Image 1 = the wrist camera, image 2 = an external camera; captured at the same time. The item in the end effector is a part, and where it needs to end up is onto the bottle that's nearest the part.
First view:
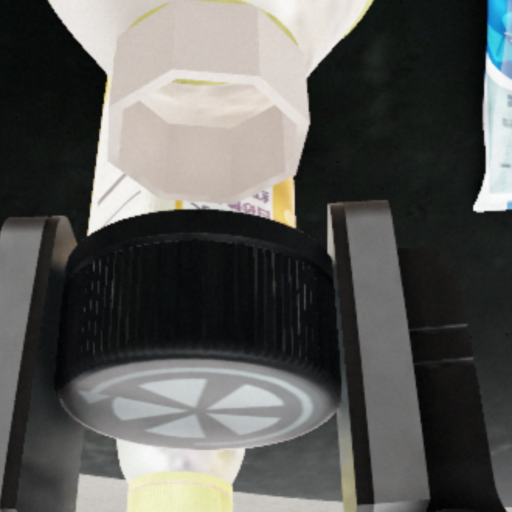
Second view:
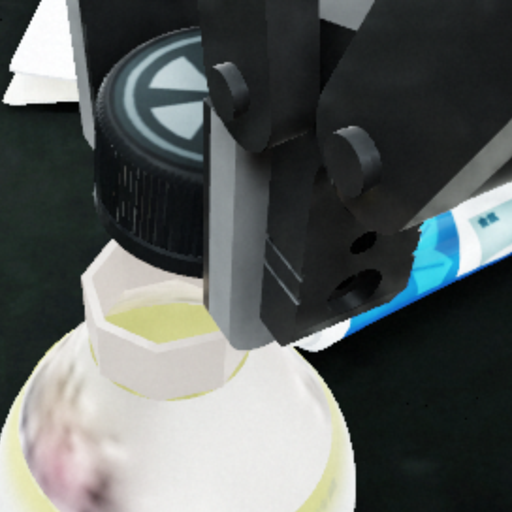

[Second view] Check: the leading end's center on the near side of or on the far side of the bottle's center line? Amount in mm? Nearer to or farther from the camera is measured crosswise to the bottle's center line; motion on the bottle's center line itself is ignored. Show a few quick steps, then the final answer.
The second view: leading end at (212, 193), bottle at (168, 282)
The first view: leading end at (200, 281), bottle at (206, 143)
Let g be the gap along the axis, d the offset away from the second view's camera, and s the offset to the right in the second view
s ≈ 5.7 mm
In the second view it looks 11.8 mm out along the axis: 0.64 g + 0.76 d - 0.02 s = 11.8
In the first view it looks -0.2 mm across the axis (right is positive): 0.93 d - 0.37 s = -0.2
Solving: g = 16.2 mm, d = 2.1 mm
Answer: 2.1 mm to the far side
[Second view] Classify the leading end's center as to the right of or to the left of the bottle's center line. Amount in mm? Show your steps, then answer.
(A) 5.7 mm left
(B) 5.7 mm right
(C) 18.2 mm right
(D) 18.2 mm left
Leading end at (212, 193), bottle at (168, 282)
Gap along the axis ≈ 16.1 mm
Pushed straight on, it lands at (208, 271)
Its miss has a component of 39.8 px right
Scale that way ≈ 6.95 px/mm
Offset = 39.8 / 6.95 = 5.7 mm
Answer: B
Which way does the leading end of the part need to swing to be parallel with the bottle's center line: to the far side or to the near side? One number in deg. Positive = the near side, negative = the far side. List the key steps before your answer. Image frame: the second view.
Leading end at (212, 193)
10 mm back along its center line: (220, 134)
If it were straight, that would be at (215, 136)
The difference has a component of 1.8 px to the far side
At about 5.4 px/mm, that's 1.8 / 5.4 = 0.3 mm
Its back end leans asin(0.3 / 10) = 2° that way, so its leading end points to the near side
Answer: -2
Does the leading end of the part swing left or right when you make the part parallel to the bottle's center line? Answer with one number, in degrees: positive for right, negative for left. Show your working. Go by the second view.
Leading end at (212, 193)
10 mm back along its center line: (220, 134)
If it were straight, that would be at (215, 136)
The difference has a component of 5.4 px right
At about 8.18 px/mm, that's 5.4 / 8.18 = 0.7 mm
Its back end leans asin(0.7 / 10) = 4° that way, so its leading end points left
Answer: 4
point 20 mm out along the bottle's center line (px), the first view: (202, 281)
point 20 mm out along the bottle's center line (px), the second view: (168, 184)
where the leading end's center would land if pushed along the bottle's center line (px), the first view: (204, 174)
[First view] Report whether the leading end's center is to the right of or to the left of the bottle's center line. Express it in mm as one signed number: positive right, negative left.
-0.2
